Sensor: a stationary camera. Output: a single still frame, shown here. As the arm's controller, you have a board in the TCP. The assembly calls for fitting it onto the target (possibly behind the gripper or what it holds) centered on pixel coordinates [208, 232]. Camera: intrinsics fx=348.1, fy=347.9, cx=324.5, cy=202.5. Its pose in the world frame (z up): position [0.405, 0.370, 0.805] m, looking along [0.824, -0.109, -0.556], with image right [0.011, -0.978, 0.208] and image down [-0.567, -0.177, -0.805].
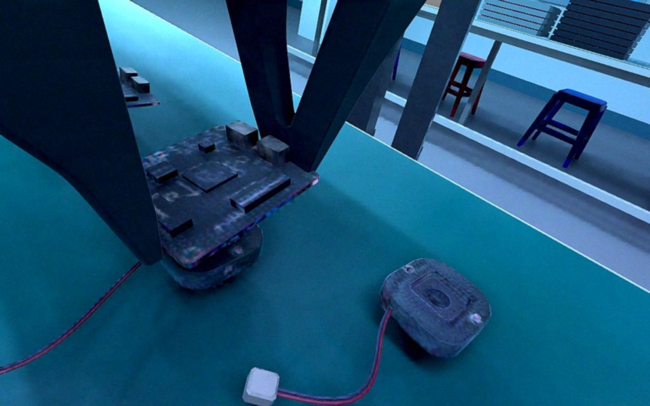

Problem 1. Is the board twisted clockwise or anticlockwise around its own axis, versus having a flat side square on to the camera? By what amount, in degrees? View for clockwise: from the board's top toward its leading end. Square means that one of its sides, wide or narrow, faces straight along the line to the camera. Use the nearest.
anticlockwise, 31°

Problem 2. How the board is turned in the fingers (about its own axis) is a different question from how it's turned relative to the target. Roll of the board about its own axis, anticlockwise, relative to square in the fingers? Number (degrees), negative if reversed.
6

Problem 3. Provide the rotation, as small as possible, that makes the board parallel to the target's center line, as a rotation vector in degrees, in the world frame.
[9, 5, 0]

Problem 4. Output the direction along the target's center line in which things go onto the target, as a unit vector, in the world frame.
[0.00, 0.00, -1.00]

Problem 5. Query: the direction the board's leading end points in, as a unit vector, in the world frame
[0.09, -0.16, -0.98]

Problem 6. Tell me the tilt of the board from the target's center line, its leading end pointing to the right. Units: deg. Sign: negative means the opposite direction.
10

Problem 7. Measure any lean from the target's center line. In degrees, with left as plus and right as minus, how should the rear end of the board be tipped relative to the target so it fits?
-10°

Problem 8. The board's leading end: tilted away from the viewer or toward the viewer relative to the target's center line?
away
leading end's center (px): (210, 184)
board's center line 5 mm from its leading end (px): (206, 166)
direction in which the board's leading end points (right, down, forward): [-0.05, 0.77, 0.64]
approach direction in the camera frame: [-0.21, 0.80, 0.56]

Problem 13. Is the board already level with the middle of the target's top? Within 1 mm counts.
no
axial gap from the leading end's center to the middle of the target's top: 15.2 mm
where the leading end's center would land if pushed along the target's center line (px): (208, 232)
